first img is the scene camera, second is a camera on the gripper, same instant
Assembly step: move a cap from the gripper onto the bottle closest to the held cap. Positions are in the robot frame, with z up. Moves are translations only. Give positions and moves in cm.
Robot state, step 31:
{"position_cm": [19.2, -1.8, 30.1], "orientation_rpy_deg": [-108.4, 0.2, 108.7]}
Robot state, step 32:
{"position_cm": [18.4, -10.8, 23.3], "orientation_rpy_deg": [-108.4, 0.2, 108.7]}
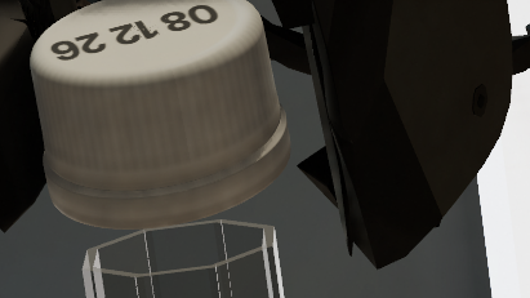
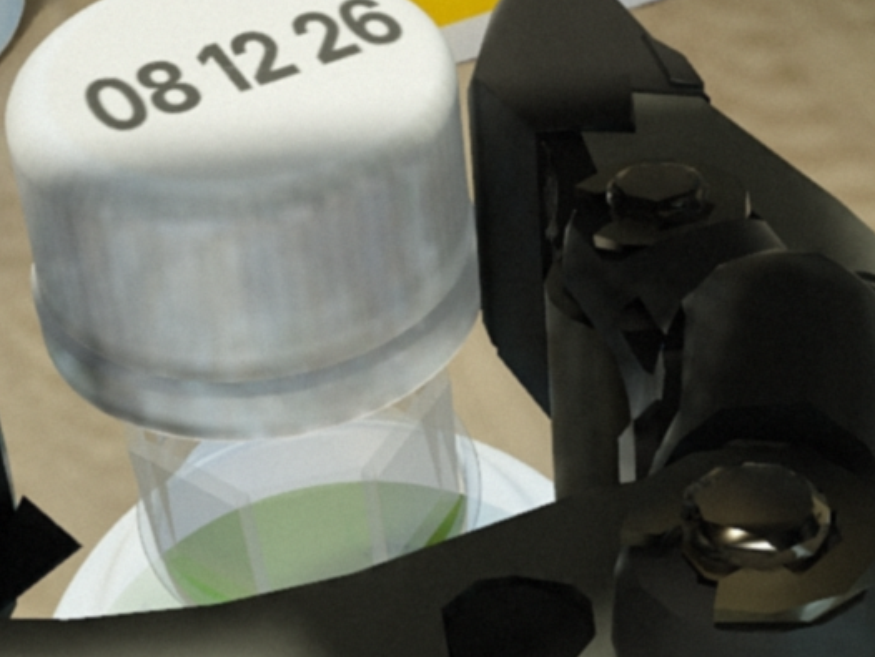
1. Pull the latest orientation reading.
[-108.4, 0.2, 108.7]
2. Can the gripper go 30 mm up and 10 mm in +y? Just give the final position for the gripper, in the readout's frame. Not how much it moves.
[18.4, -9.8, 26.3]
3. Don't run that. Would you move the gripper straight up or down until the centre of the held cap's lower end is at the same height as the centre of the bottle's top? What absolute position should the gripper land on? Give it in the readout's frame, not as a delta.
[18.4, -10.8, 22.4]
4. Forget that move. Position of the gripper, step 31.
[19.2, -1.8, 30.1]
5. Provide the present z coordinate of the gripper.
23.3
